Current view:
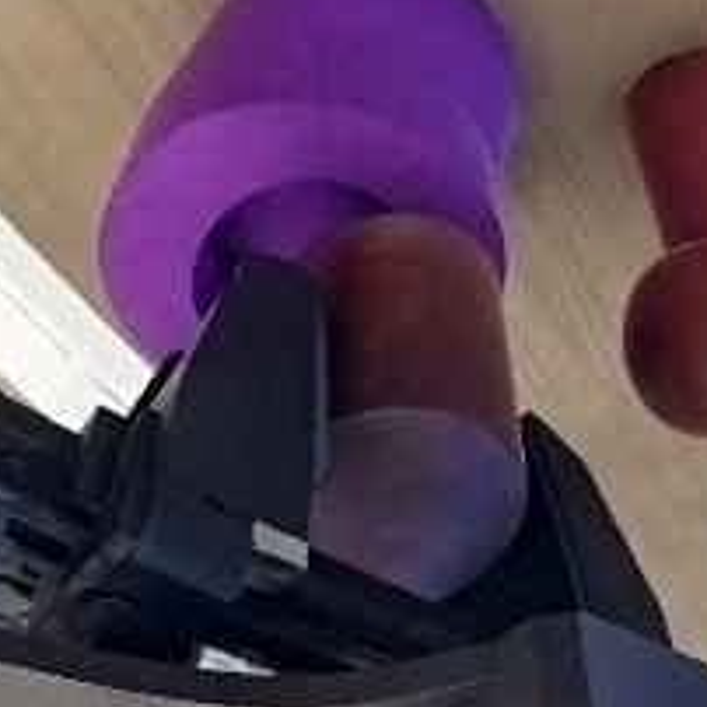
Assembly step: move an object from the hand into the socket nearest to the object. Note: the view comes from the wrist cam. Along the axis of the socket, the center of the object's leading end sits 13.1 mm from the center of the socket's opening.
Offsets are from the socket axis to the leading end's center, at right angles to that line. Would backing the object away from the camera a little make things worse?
No
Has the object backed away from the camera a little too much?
No
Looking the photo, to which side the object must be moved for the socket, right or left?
Left
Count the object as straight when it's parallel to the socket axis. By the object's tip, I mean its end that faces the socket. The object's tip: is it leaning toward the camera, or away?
away
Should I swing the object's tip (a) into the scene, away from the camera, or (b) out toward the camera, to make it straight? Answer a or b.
b
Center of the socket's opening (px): (299, 281)
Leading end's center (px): (379, 324)
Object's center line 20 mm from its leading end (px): (377, 416)
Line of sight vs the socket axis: 41 deg
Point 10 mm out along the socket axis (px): (295, 323)
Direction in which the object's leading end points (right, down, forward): [-0.02, -0.60, 0.80]
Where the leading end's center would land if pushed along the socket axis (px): (379, 269)
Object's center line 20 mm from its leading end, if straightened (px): (379, 424)
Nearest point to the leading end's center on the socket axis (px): (294, 337)
